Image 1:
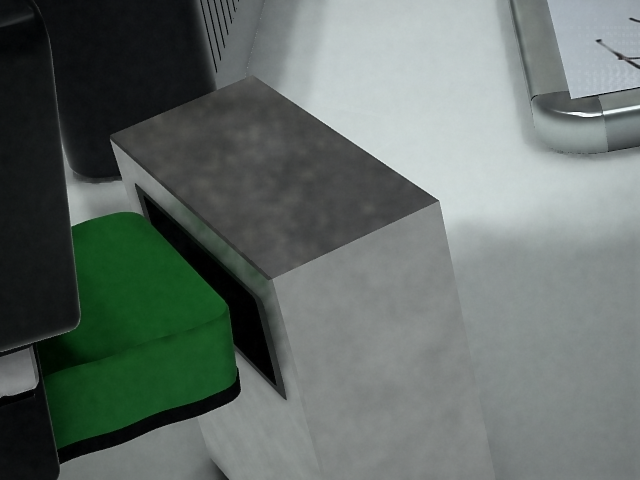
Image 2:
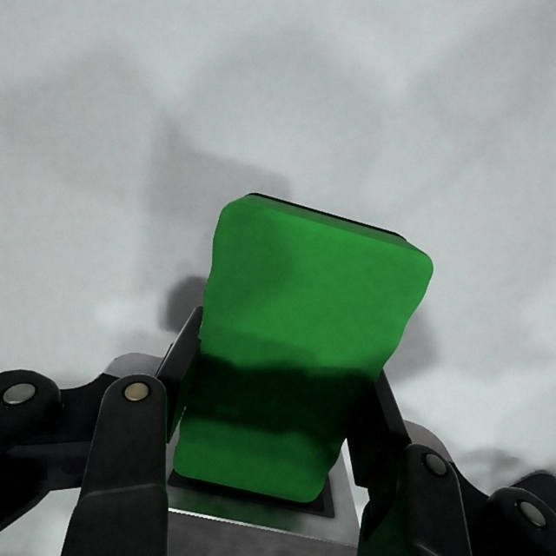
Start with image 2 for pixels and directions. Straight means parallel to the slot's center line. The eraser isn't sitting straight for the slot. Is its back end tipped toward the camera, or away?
Toward
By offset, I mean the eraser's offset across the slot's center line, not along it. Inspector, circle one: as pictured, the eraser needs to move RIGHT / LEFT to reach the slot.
Right
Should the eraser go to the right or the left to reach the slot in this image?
The right
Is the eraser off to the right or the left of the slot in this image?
The left
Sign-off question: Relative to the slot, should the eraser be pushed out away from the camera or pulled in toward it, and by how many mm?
Out away from the camera, 3.1 mm
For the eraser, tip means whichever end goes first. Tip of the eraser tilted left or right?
Left
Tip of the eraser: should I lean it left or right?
Right.
